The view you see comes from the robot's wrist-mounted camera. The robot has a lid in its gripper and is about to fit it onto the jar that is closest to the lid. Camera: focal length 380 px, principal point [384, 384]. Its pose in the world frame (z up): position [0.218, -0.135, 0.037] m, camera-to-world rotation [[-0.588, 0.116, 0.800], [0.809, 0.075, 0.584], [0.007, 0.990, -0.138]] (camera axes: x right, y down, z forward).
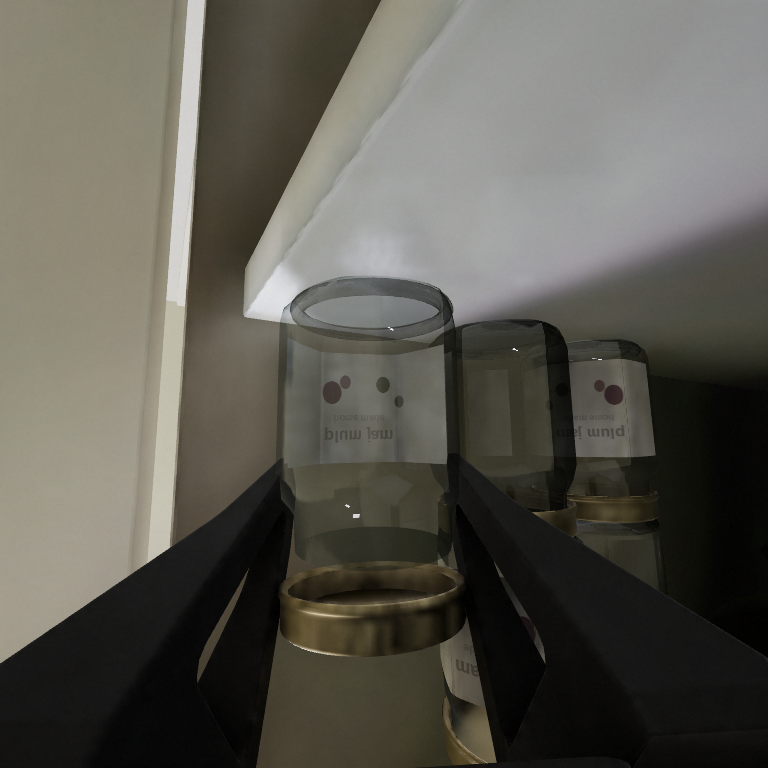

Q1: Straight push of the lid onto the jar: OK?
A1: No. Tilt the lid's back end 7° to the far side, pivoting on its leading end. Then push it straight on.
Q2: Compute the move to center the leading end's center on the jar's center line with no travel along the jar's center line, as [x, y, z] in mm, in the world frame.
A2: [0.3, 0.5, 0.0]
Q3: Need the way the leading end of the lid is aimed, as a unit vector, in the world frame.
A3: [0.12, 0.05, -0.99]
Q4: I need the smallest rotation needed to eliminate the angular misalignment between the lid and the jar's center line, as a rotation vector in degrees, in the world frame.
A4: [-3, 7, 0]
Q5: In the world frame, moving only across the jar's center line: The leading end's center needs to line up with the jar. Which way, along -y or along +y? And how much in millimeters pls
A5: +y, 0.5 mm
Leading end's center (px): [372, 578]
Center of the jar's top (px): [373, 544]
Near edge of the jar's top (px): [373, 571]
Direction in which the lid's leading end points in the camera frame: [-0.03, -0.97, 0.26]
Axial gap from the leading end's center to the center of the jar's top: 8.3 mm
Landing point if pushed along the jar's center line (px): [372, 545]
